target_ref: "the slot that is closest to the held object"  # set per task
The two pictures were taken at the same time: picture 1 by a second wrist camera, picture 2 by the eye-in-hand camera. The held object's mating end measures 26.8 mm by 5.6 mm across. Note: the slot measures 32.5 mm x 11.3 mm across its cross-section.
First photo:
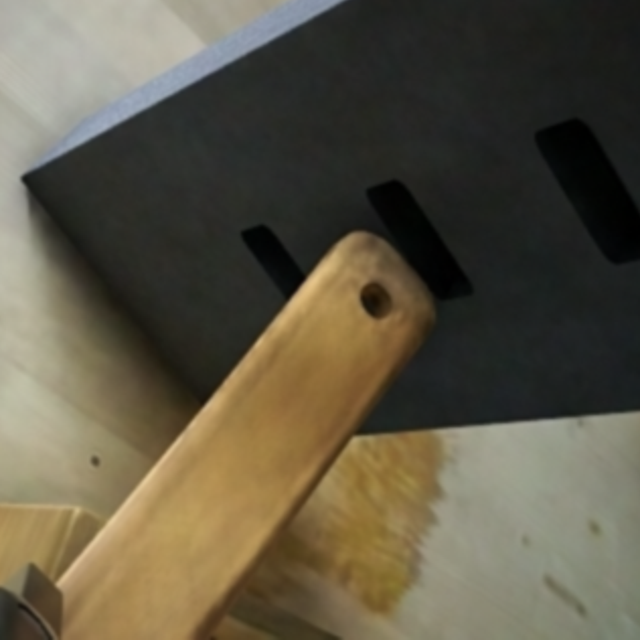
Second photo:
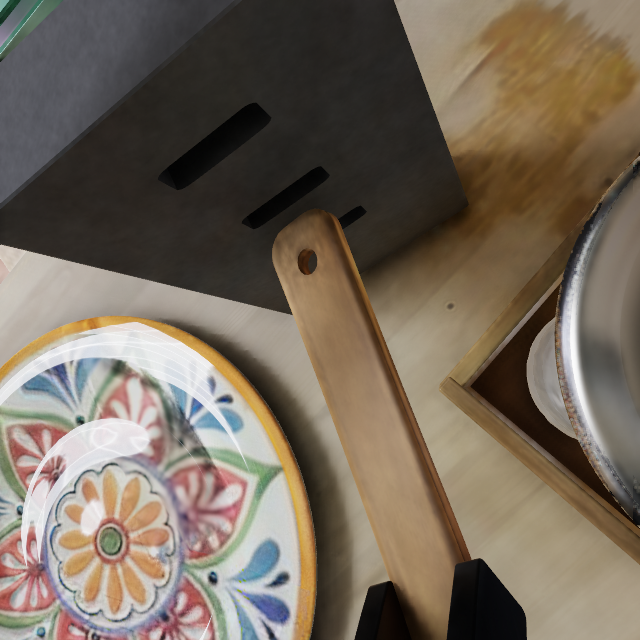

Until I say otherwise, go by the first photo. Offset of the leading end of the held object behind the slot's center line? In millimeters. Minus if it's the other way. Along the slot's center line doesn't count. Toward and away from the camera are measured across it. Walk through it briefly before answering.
The first photo: leading end at (398, 267), slot at (419, 242)
The second photo: leading end at (297, 223), slot at (285, 199)
Let g be the gap along the axis, d the offset away from the first photo's camera, and s the offset to the right in the first photo
s ≈ -0.7 mm
In the first photo it looks 7.0 mm out along the axis: 0.72 g + 0.69 d = 7.0
In the second photo it looks -0.2 mm across the axis (right is positive): 0.7 d + 0.72 s = -0.2
Solving: g = 9.3 mm, d = 0.4 mm
=> +0.4
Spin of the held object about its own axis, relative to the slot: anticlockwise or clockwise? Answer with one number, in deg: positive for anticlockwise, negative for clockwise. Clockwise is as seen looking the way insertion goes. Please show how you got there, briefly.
Across its leading end, its midline runs from (366, 233) to (429, 301)
Matched to the slot, that would run from (375, 229) to (420, 305)
So it's rolled about 15° anticlockwise
=> +15
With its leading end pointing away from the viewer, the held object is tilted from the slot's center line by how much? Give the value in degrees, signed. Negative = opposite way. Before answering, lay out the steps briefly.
Leading end at (398, 267)
50 mm back along its center line: (285, 409)
If it were straight, that would be at (284, 430)
The difference has a component of 16.4 px toward the viewer
At about 2.8 px/mm, that's 16.4 / 2.8 = 5.9 mm
Its tail end leans asin(5.9 / 50) = 7° that way, so its leading end points away from the viewer
=> +7
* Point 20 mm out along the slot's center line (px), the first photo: (379, 299)
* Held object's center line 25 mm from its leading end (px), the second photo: (322, 289)
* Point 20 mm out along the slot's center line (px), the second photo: (311, 248)
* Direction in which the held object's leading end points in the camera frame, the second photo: [-0.33, -0.89, 0.31]
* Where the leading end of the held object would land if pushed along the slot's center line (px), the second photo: (285, 200)
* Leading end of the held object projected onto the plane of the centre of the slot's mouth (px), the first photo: (416, 241)
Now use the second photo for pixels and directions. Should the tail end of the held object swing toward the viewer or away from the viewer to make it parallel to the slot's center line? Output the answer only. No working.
Away
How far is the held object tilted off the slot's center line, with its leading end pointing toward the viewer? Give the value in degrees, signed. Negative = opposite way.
-3
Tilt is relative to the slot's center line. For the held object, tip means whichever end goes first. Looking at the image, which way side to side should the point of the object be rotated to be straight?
Left
